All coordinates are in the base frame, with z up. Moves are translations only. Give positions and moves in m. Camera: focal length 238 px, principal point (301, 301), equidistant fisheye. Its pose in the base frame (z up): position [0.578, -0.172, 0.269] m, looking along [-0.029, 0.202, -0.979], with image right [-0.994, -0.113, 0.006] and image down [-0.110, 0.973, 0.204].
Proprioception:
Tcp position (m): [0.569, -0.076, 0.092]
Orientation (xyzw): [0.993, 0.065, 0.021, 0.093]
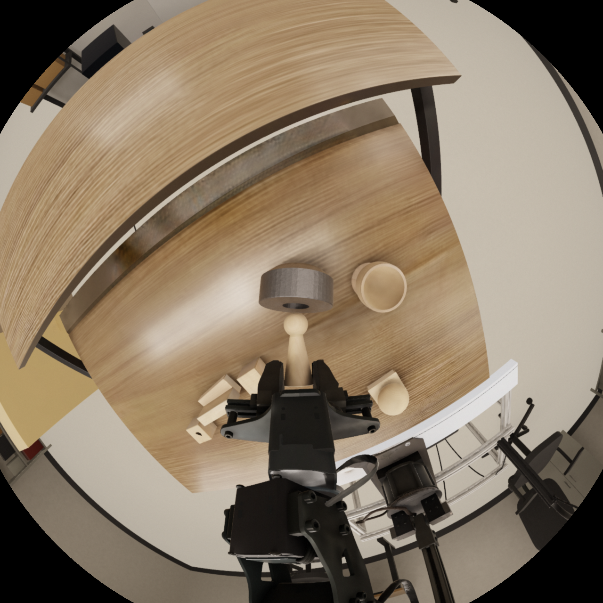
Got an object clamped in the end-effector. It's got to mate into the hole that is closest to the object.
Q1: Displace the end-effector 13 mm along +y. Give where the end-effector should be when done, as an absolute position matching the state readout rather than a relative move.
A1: [0.569, -0.063, 0.092]
